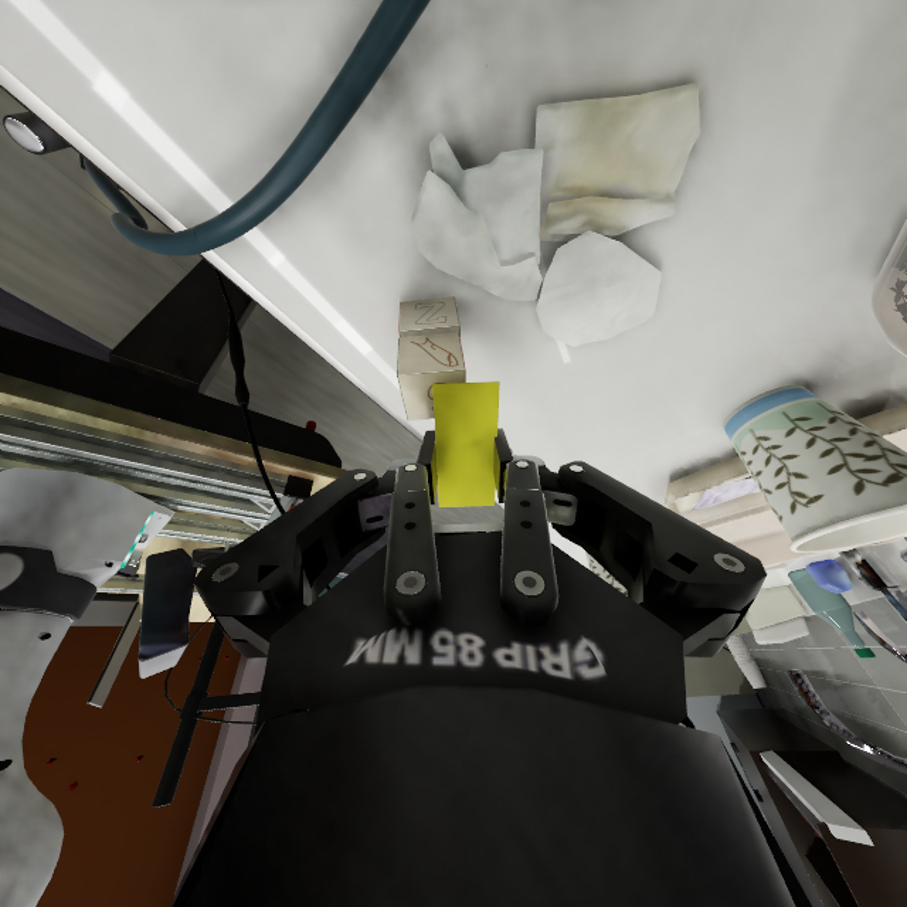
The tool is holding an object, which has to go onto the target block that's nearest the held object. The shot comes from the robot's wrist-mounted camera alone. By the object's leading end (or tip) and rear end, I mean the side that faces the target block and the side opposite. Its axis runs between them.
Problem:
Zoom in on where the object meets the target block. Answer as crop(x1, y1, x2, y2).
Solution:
crop(370, 330, 550, 510)
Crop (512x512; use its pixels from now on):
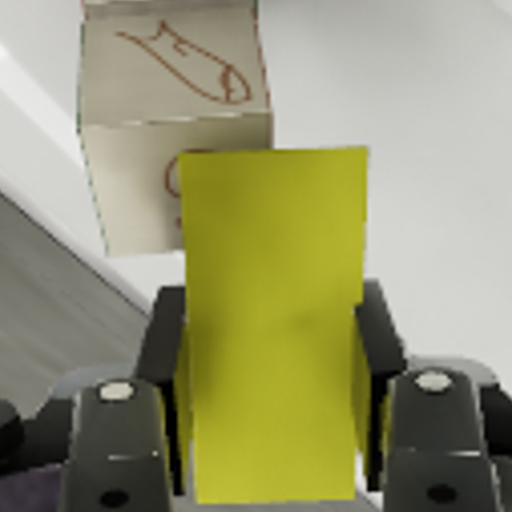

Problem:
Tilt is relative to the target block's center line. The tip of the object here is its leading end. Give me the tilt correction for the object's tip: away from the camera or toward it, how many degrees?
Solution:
Toward the camera, 6°

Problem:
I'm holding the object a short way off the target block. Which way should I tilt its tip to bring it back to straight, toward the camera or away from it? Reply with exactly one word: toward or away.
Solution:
toward

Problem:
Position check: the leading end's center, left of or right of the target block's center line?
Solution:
right

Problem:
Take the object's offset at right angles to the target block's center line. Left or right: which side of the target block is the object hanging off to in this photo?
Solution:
right

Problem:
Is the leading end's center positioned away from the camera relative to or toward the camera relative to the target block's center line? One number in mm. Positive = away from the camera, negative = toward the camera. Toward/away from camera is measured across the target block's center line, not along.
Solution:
20

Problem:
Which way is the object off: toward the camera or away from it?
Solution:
Away from the camera, 20 mm.

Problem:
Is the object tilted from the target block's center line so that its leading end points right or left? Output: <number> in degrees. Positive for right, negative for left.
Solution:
4

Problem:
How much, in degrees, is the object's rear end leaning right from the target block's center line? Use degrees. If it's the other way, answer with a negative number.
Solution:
-4

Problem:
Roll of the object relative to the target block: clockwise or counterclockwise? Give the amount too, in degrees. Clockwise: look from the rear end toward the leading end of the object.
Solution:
clockwise, 1°

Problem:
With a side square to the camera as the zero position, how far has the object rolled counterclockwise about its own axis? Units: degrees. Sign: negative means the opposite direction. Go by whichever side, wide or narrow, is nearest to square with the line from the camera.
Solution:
-3

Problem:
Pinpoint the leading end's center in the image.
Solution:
(272, 290)

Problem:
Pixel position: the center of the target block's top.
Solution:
(183, 191)

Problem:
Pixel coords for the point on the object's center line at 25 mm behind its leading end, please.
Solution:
(278, 396)

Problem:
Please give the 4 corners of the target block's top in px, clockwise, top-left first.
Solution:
(74, 128), (274, 110), (275, 244), (106, 260)

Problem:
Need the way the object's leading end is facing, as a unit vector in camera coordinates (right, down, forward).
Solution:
[-0.01, -0.74, 0.68]

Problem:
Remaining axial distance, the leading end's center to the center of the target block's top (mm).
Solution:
7 mm

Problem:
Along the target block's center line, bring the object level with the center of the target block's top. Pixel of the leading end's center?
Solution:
(268, 262)
